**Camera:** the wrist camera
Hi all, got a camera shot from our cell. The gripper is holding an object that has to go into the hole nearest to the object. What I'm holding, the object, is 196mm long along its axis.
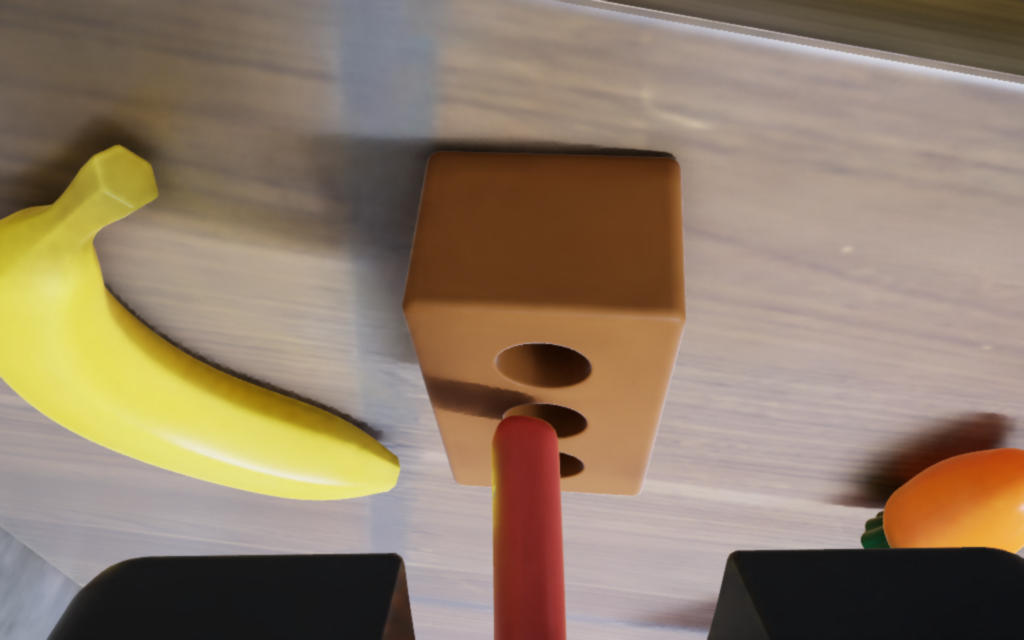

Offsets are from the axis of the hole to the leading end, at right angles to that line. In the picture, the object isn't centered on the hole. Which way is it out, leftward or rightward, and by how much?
Leftward, 4.7 mm
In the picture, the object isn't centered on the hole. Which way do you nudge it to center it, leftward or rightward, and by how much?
Rightward, 4.7 mm
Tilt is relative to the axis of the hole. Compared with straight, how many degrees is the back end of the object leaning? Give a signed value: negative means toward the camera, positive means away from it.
-10°
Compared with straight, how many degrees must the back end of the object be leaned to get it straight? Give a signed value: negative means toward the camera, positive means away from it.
+10°
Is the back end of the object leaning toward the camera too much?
Yes
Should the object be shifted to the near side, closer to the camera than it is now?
No
